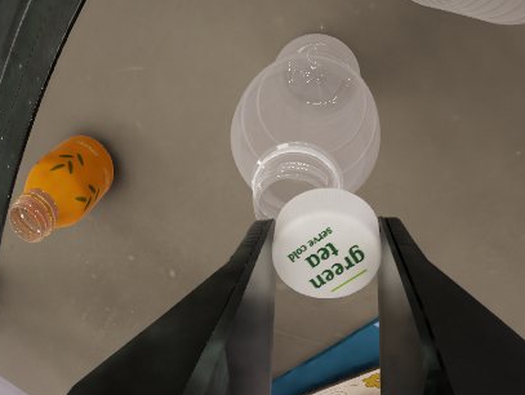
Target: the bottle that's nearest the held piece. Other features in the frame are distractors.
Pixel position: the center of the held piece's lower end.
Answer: [327, 233]
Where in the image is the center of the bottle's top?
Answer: [292, 209]
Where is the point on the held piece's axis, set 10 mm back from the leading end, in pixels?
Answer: [326, 254]
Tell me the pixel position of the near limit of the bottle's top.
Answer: [295, 173]
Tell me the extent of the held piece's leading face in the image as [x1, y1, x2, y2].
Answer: [274, 187, 379, 273]
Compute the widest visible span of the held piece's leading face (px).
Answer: 104
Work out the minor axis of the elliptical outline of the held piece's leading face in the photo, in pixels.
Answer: 86
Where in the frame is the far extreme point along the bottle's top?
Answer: [290, 242]
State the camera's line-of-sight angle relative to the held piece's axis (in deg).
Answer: 35
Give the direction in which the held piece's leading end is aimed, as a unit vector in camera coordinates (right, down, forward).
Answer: [0.02, -0.55, 0.84]
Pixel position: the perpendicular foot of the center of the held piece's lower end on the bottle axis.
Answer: [289, 229]
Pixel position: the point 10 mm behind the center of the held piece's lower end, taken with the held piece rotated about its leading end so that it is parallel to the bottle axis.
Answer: [326, 254]
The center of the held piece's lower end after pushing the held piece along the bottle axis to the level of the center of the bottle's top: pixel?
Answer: [327, 214]
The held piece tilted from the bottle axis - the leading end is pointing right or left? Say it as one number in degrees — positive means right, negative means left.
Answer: -1
